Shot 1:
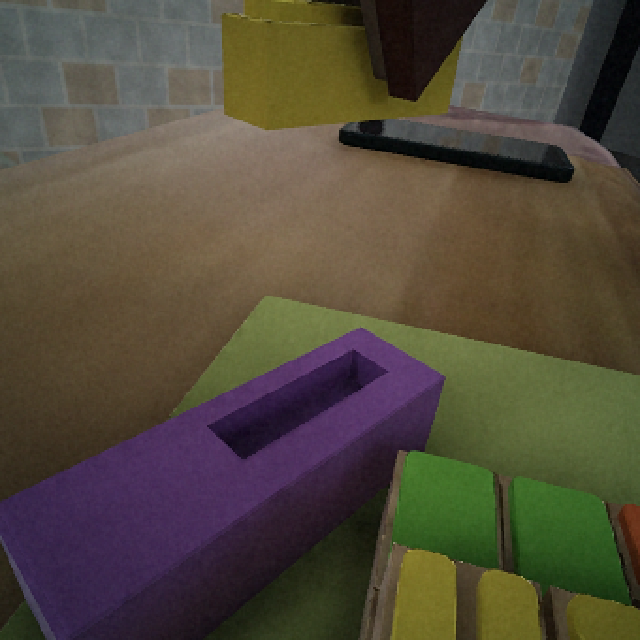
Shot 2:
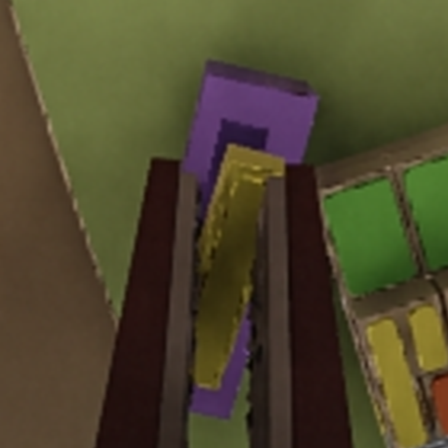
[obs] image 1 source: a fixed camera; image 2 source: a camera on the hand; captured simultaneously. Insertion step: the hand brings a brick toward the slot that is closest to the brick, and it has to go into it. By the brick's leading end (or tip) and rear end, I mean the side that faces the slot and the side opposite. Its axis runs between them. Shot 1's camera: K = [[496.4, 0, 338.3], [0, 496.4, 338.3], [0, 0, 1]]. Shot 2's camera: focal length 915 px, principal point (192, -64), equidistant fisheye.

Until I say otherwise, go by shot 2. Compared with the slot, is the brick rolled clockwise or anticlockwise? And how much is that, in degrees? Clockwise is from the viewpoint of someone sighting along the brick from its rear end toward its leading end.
3° clockwise

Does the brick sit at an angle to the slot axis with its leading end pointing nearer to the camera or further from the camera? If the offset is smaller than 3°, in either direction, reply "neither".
neither

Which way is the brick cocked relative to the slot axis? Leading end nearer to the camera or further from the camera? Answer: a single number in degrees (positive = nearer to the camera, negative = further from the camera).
1

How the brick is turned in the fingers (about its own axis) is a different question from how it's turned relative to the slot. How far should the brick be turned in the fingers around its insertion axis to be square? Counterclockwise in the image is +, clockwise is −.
13°

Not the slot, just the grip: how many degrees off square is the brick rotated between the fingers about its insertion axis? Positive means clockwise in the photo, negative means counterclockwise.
13°

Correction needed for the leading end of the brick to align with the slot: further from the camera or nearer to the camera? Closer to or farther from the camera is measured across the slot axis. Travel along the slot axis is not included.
Further

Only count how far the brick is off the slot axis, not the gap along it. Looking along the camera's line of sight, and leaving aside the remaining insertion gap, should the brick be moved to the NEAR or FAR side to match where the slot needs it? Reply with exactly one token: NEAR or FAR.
FAR
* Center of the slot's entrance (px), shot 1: (306, 396)
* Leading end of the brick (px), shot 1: (349, 113)
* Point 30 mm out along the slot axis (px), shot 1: (323, 223)
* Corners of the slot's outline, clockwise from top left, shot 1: (206, 425), (353, 349), (389, 371), (242, 460)
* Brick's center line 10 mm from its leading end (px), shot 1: (358, 21)
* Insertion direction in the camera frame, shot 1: [-0.11, 0.83, 0.55]
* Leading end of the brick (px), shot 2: (223, 256)
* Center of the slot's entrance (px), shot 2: (224, 208)
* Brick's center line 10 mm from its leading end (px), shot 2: (224, 282)
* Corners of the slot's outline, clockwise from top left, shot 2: (222, 119), (269, 129), (226, 293), (180, 283)
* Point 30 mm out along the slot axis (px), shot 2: (227, 261)
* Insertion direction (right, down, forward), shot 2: [0.02, 0.02, 1.00]
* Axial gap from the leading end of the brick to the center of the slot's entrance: 42.9 mm
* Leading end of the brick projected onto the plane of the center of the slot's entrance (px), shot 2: (219, 181)
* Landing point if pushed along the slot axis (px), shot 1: (319, 378)
